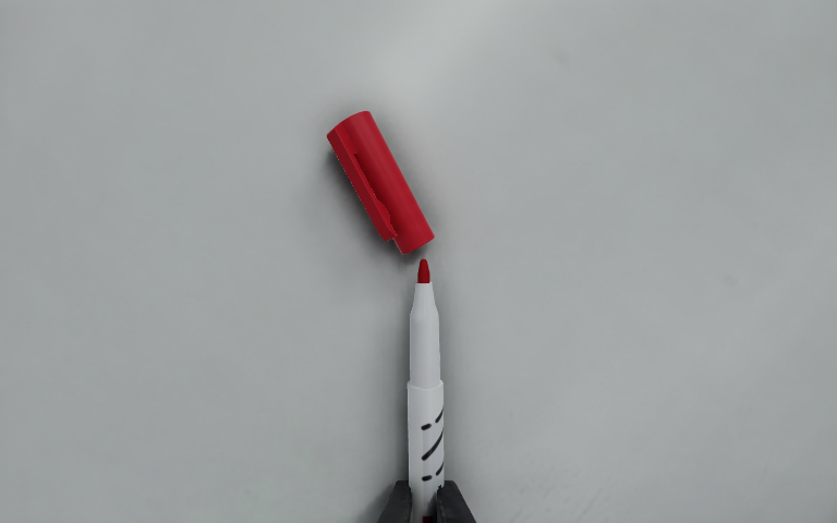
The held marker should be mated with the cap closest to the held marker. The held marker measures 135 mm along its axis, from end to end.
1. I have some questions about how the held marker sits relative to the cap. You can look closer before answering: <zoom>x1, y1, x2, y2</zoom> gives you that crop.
<zoom>360, 200, 520, 360</zoom>
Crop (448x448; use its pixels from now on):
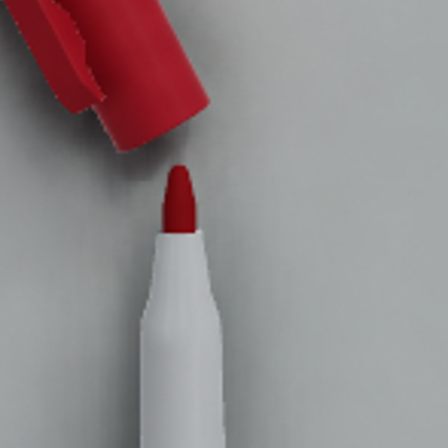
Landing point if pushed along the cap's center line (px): (163, 135)
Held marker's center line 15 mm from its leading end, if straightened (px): (251, 295)

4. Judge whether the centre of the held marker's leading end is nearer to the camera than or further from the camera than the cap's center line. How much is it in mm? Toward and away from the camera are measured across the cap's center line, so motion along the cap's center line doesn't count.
Can't tell exactly from this view: somewhere between 17.0 mm nearer and 0.0 mm. A closer look or another angle would help.
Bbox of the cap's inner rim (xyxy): [126, 106, 205, 150]

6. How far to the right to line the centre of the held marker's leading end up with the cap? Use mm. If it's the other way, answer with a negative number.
0.6
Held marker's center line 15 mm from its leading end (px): (180, 314)
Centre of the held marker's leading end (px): (178, 164)
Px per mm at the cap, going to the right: 9.7

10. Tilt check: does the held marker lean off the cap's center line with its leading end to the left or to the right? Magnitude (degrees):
28 deg right

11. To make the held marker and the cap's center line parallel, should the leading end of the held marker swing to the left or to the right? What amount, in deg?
28 deg left
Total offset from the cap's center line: 6.5 mm
